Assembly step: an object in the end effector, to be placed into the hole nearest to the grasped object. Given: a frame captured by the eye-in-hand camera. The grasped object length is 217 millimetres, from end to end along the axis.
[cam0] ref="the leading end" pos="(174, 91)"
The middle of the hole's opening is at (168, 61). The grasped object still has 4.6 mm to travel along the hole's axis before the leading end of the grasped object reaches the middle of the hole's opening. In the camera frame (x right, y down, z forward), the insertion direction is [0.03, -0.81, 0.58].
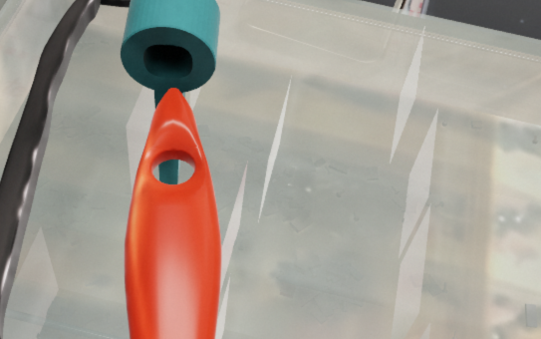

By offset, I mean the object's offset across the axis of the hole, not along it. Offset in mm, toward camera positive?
-6.5 mm
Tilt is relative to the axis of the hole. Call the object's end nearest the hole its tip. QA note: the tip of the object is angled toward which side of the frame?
Left
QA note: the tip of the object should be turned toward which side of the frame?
Right
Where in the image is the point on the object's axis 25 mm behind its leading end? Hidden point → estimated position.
(173, 166)
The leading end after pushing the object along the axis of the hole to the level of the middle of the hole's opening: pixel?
(175, 79)
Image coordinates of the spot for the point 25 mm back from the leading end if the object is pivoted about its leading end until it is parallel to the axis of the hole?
(164, 166)
